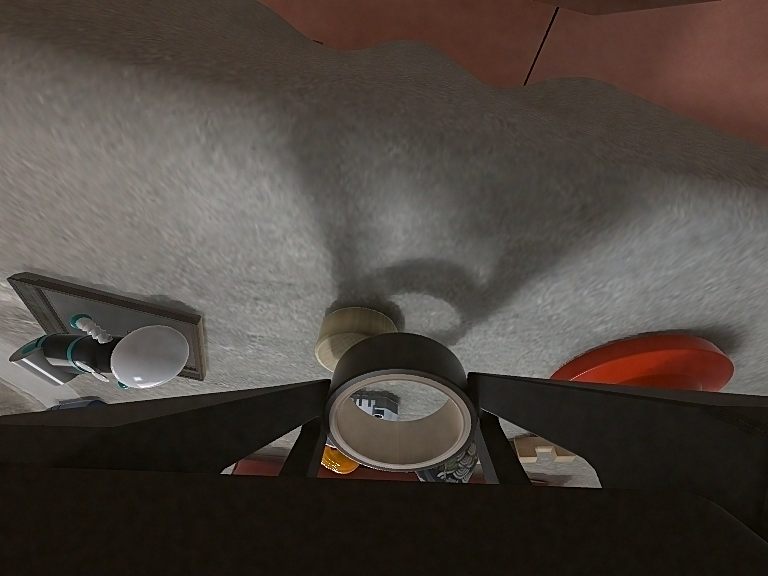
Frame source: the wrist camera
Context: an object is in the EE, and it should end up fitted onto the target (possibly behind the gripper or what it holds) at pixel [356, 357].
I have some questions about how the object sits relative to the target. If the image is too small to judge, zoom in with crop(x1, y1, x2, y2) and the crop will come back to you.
crop(280, 260, 530, 510)
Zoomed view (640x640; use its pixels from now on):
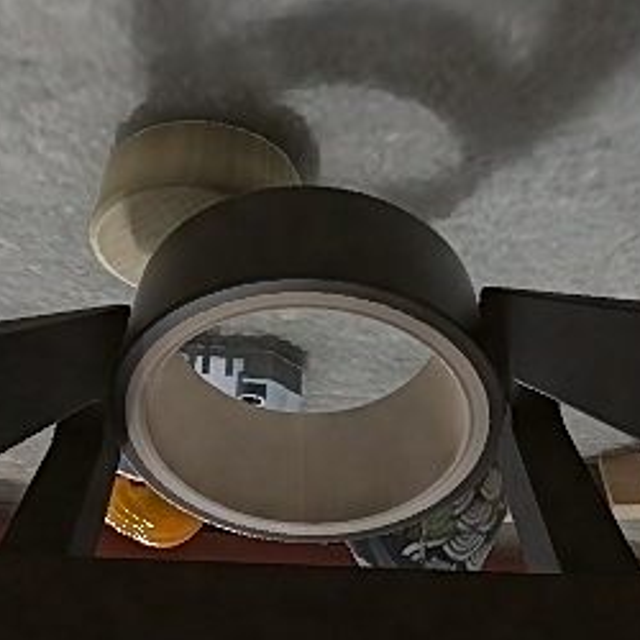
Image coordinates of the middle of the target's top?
[195, 250]
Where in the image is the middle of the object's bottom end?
[304, 321]
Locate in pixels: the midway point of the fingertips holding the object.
[304, 342]
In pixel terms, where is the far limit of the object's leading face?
[291, 431]
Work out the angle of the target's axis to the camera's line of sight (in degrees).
57 degrees
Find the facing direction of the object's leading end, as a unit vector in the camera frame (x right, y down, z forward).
[0.05, -0.45, 0.89]
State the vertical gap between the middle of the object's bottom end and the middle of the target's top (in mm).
8.4 mm
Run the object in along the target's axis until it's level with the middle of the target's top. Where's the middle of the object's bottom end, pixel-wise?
[304, 269]
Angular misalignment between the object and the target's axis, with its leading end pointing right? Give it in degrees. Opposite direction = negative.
1
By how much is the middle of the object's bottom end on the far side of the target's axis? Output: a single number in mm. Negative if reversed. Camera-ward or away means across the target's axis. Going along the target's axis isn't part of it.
3.5
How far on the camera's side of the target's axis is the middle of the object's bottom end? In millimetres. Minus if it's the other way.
-3.5
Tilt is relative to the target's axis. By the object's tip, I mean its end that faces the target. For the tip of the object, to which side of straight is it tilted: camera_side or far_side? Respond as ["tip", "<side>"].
["tip", "far_side"]
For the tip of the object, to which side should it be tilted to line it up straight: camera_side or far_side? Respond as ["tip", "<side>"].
["tip", "camera_side"]
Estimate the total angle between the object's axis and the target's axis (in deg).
15 degrees
